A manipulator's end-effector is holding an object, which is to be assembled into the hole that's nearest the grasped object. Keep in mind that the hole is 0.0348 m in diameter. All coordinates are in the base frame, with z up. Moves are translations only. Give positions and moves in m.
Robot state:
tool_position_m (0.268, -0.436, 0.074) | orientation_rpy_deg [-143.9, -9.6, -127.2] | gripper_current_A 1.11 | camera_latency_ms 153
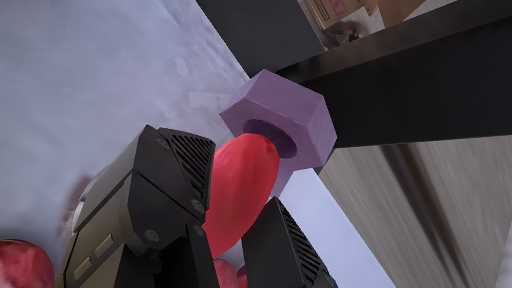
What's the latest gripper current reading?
1.11 A
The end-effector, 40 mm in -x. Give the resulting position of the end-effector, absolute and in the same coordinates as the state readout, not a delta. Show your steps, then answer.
Now at (0.268, -0.436, 0.074)
Move by (-0.040, 0.000, 0.000)
x: 0.268 - 0.040 = 0.228
y: -0.436 + 0.000 = -0.436
z: 0.074 + 0.000 = 0.074
Answer: (0.228, -0.436, 0.074)
